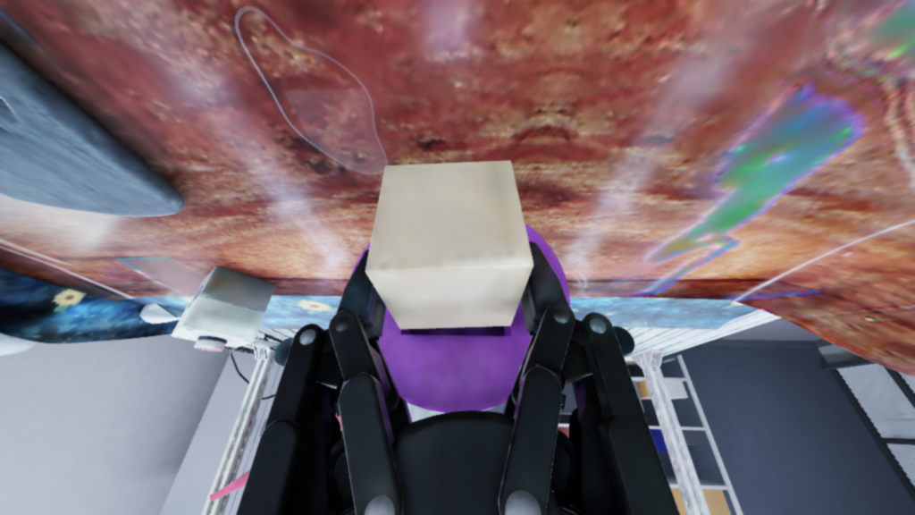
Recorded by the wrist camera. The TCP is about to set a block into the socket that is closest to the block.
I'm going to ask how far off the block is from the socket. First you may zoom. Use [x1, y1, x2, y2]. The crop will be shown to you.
[350, 170, 580, 400]
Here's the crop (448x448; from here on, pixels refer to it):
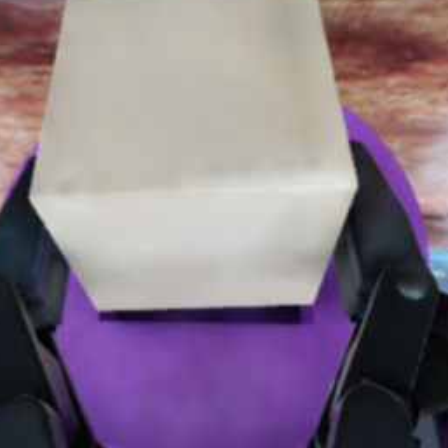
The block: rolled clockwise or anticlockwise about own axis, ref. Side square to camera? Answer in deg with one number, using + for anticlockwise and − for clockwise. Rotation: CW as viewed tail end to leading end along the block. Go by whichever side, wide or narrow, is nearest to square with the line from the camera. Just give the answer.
-3
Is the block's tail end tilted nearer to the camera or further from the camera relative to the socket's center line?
further
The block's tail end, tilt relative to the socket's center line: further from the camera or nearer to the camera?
further
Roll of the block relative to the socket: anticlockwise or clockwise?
anticlockwise
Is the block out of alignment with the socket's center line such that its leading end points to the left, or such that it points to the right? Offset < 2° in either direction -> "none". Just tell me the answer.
none
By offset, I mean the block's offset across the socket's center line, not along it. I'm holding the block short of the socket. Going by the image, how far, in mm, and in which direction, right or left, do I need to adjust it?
1.3 mm, right
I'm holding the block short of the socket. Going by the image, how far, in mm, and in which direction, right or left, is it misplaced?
1.3 mm, left
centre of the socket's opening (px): (207, 225)
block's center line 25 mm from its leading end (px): (199, 168)
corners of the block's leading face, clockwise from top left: (112, 141), (289, 134), (313, 305), (95, 312)
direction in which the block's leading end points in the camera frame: [0.03, 0.56, 0.83]
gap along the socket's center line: 9.0 mm
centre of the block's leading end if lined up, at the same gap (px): (206, 212)
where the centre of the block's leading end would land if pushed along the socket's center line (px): (203, 226)
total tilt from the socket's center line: 3°
